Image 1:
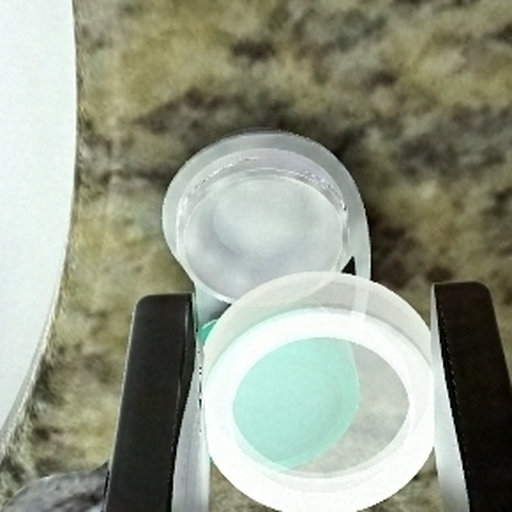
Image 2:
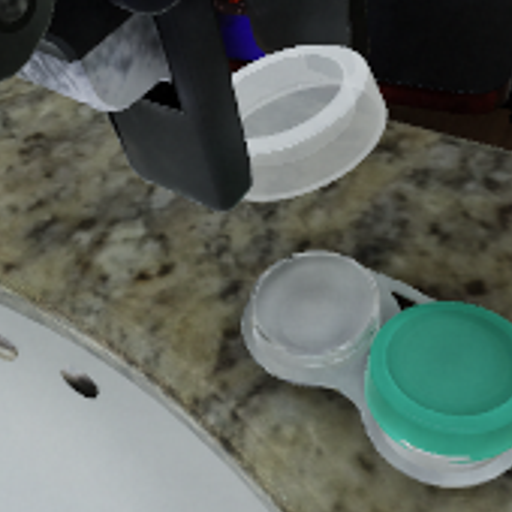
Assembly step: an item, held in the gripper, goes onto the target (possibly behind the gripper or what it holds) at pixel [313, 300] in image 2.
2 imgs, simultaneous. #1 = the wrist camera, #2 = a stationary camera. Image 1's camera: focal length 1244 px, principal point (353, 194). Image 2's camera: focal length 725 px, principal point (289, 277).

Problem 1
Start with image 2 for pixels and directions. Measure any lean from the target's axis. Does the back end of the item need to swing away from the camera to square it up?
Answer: No
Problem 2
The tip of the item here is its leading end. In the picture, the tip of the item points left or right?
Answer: right
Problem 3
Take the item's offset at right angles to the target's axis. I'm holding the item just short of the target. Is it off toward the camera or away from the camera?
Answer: It's off away from the camera.
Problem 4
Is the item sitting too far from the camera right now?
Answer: Yes
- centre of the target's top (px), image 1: (263, 241)
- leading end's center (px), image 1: (319, 381)
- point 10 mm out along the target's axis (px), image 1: (267, 281)
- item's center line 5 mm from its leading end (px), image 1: (320, 401)
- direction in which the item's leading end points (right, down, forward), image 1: [-0.04, -0.35, 0.93]
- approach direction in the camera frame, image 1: [-0.11, -0.57, 0.82]
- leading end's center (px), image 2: (295, 137)
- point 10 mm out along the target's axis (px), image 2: (309, 269)
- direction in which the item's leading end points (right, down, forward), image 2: [0.33, 0.66, 0.67]
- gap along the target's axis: 37 mm
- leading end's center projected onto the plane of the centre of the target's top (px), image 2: (312, 273)
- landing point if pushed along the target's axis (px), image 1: (298, 216)
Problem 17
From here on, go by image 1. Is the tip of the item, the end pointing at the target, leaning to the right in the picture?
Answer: Yes
